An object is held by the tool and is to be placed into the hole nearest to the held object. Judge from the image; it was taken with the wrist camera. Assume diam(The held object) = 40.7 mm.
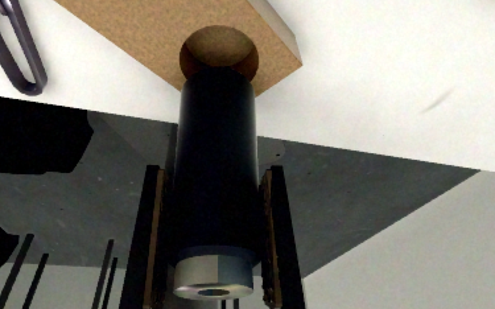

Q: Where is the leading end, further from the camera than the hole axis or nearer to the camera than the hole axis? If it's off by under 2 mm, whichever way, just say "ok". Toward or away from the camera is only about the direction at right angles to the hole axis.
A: Further

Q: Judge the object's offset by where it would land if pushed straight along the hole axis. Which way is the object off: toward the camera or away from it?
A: Away from the camera, 13.8 mm.

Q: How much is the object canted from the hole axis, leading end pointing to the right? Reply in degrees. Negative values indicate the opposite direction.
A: -0.4

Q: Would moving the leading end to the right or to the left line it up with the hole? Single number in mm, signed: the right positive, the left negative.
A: 0.2
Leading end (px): (218, 94)
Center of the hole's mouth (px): (219, 63)
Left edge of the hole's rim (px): (179, 62)
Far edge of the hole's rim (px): (218, 94)
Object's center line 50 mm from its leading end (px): (217, 169)
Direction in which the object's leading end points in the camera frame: [-0.02, -0.80, 0.60]
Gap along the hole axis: 9.3 mm
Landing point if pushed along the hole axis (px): (218, 84)
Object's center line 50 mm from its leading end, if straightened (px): (216, 168)
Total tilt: 0.8°
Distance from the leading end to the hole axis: 13.8 mm
